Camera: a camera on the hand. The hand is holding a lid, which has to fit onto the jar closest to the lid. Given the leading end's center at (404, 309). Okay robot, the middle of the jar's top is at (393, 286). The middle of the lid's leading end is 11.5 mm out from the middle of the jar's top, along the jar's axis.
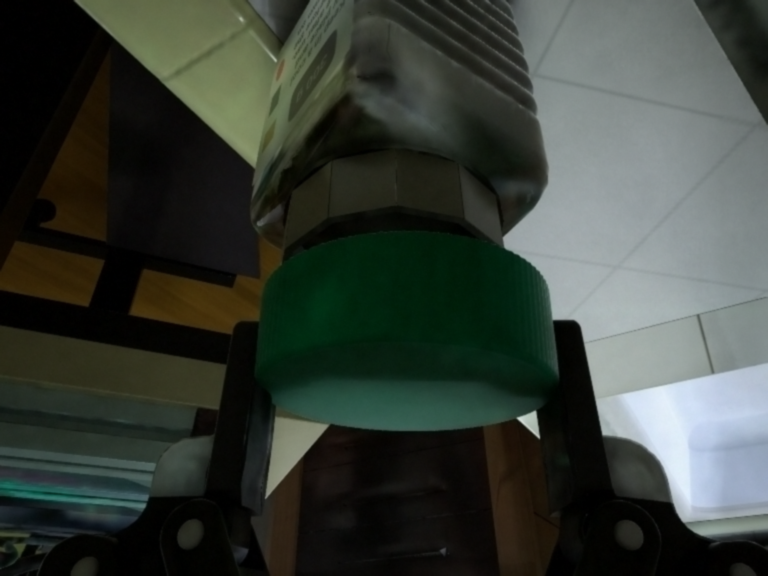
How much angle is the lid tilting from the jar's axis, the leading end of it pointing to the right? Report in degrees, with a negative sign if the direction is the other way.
1
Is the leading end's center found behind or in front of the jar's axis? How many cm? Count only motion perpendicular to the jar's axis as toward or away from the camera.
In front, 0.67 cm
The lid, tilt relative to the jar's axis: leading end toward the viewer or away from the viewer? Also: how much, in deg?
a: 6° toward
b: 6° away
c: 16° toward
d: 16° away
a
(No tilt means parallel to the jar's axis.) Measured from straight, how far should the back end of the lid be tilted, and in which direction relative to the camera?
6°, toward the camera
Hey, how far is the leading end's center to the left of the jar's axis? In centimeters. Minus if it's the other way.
-0.26
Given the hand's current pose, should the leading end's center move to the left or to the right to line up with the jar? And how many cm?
Left, 0.26 cm
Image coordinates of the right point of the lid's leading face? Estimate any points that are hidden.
(545, 308)
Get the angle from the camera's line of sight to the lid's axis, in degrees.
64°
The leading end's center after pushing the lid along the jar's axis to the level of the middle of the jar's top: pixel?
(403, 270)
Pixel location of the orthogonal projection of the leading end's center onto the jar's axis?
(393, 324)
